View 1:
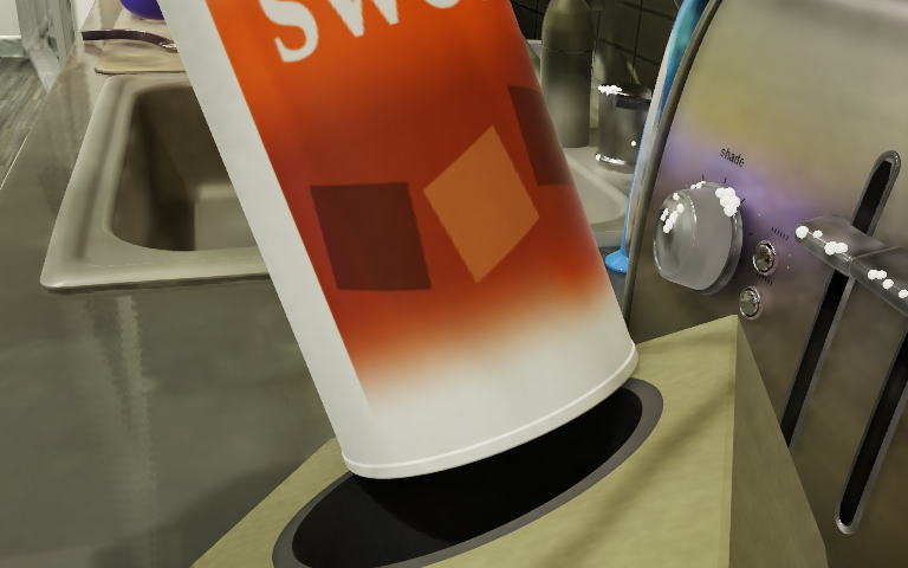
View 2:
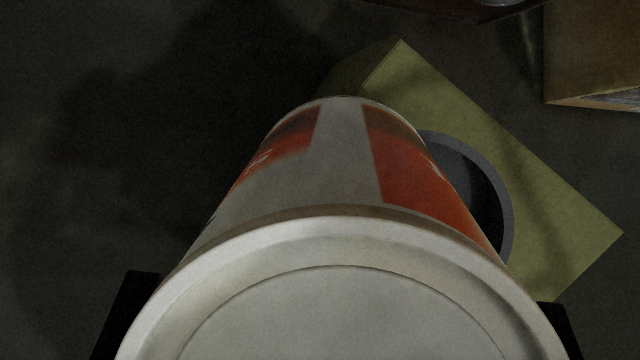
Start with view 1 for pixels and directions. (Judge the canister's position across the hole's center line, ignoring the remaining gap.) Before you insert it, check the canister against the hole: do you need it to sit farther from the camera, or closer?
Closer
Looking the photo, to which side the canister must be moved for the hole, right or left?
Left
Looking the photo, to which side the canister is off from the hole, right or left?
Right
